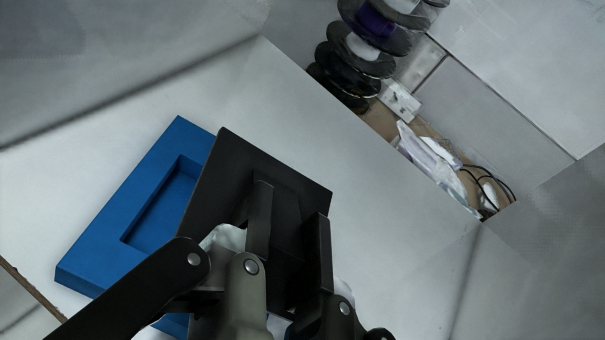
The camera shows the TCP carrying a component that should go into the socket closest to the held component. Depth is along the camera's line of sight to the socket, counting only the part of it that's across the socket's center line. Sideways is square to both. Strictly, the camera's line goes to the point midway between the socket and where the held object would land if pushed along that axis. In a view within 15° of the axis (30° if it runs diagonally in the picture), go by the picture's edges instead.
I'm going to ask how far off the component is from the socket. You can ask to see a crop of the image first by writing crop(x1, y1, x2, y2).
crop(40, 20, 360, 340)
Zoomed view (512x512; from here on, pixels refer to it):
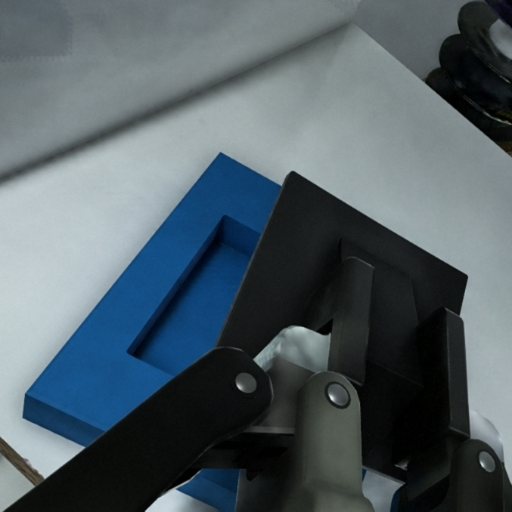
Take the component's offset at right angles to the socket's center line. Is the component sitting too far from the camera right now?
No
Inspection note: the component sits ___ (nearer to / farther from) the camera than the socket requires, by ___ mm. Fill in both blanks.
Nearer to, 25 mm
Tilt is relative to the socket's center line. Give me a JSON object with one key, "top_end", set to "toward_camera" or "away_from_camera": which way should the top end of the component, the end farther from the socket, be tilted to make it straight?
{"top_end": "away_from_camera"}
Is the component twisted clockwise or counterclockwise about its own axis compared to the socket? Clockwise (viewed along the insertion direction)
Counterclockwise
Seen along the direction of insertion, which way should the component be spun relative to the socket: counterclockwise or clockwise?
It should be spun clockwise.
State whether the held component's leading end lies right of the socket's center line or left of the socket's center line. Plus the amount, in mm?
Right, 23 mm
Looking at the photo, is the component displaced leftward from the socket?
No
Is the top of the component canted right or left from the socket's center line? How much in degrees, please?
Right, 14°
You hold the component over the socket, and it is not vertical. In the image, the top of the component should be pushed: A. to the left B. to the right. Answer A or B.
A
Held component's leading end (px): [348, 329]
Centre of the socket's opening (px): [265, 320]
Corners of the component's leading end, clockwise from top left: [284, 175], [460, 279], [415, 491], [190, 399]
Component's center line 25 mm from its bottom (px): [398, 305]
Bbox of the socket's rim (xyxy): [125, 214, 375, 446]
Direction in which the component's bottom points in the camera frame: [-0.59, 0.34, 0.74]
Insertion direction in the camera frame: [-0.45, 0.57, 0.68]
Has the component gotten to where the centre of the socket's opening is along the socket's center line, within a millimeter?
No
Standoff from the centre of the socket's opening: 56 mm
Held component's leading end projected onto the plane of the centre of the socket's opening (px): [285, 409]
